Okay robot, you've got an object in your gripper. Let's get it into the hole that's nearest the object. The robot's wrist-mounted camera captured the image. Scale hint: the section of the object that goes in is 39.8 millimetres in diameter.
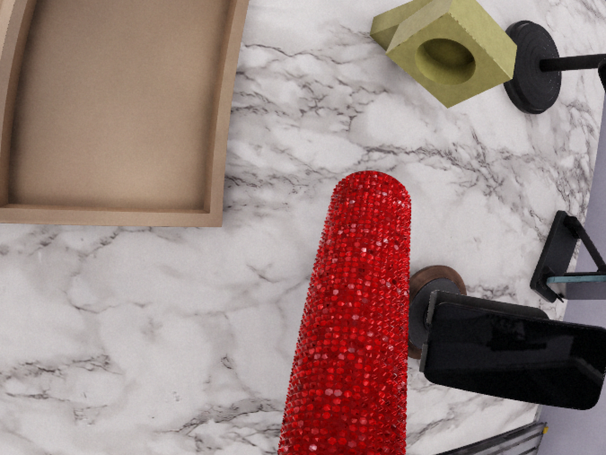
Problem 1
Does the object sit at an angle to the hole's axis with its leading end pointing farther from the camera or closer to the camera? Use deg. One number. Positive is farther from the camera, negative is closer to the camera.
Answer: 22
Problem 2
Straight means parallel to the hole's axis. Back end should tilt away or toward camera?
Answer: away
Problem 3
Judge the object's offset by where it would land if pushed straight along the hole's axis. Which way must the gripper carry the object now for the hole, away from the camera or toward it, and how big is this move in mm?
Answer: Away from the camera, 3 mm.
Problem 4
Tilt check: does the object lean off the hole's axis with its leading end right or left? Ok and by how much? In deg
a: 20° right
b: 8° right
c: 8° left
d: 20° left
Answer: c
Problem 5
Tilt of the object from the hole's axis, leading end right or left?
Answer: left
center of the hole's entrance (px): (444, 62)
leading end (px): (371, 199)
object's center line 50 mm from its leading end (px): (360, 280)
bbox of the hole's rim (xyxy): [414, 38, 475, 85]
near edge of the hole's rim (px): (453, 40)
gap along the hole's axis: 11.2 cm
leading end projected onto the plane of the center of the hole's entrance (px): (425, 52)
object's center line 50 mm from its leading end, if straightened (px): (340, 294)
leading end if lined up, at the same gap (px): (398, 210)
